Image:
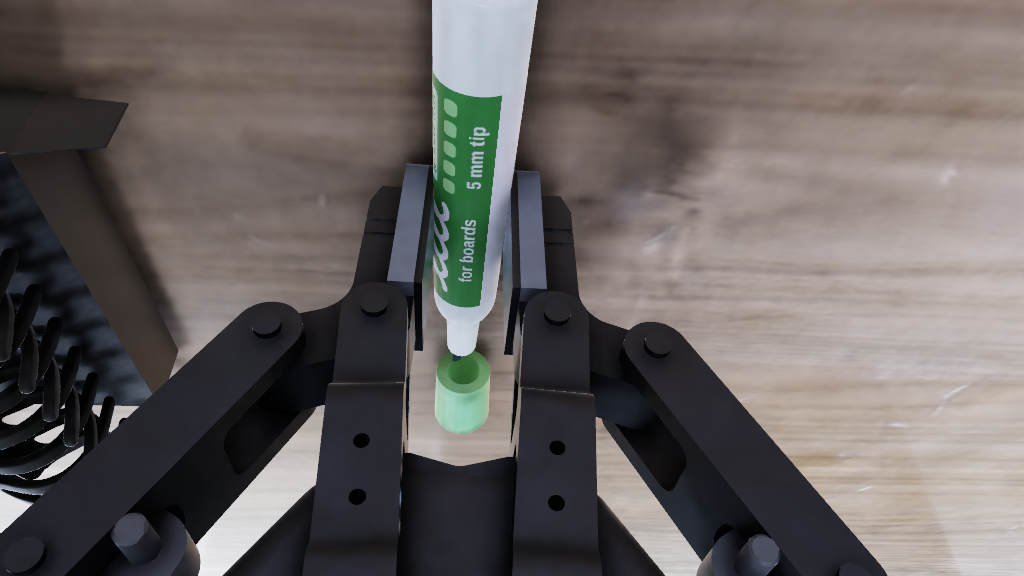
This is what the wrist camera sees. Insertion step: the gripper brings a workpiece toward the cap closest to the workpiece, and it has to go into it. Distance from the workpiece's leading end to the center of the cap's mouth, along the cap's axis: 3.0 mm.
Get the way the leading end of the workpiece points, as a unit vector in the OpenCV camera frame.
[-0.09, 0.62, 0.78]

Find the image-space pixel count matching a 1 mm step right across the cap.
3.4

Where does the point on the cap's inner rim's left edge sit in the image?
(446, 369)

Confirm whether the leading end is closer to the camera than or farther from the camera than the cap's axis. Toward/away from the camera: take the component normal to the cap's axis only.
Farther

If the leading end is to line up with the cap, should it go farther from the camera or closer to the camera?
Closer

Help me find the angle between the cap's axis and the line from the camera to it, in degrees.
33°

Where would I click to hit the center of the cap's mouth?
(463, 370)

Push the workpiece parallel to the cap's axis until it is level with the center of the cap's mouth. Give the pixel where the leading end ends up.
(457, 364)

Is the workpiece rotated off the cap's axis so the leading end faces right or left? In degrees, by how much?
Left, 1°

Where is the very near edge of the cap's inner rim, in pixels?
(462, 384)

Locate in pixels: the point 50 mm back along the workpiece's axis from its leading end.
(465, 243)

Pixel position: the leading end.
(457, 359)
